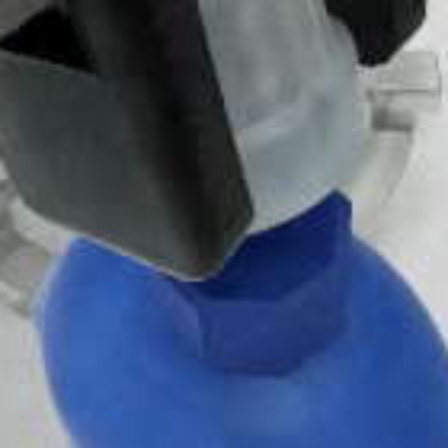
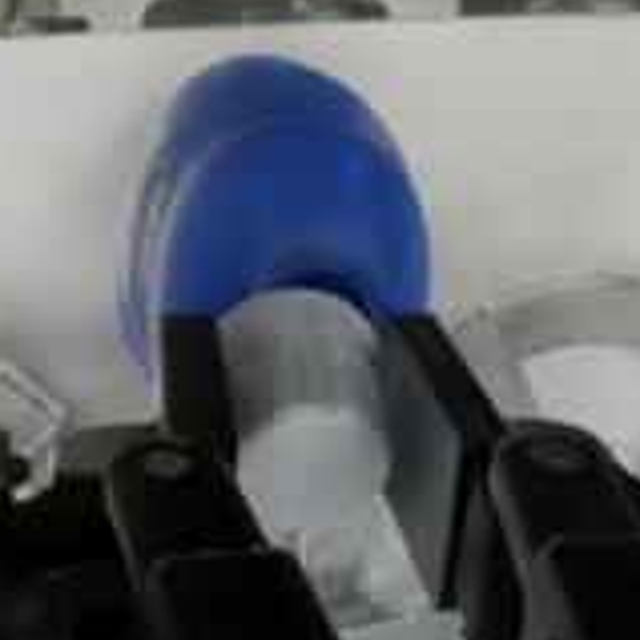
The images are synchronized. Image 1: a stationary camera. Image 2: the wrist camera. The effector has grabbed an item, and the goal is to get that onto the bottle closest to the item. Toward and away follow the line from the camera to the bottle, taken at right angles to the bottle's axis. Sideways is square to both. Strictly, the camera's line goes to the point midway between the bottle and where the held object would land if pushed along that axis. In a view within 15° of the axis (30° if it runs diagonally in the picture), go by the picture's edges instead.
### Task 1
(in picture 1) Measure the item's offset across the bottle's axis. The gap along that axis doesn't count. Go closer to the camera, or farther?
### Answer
Closer.
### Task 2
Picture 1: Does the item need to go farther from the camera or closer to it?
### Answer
Closer to the camera, by 7 mm.
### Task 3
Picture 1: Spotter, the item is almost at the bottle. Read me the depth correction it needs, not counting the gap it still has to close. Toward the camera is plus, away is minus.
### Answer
+7 mm
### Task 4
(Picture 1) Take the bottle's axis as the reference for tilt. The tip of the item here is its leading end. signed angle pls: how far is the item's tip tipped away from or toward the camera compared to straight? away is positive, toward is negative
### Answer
-9°
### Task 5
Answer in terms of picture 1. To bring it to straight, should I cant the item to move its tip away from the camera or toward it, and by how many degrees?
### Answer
Tip away from the camera, 9°
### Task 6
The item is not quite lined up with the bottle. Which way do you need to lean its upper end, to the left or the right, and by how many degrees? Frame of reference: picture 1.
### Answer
To the right, 14°
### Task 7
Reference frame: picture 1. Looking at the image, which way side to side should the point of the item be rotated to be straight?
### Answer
Left
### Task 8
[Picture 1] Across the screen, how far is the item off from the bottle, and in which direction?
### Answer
1 mm to the left
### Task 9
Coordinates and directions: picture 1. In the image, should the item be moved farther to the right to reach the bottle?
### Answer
Yes
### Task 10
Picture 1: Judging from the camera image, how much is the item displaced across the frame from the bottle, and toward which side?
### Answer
1 mm toward the left
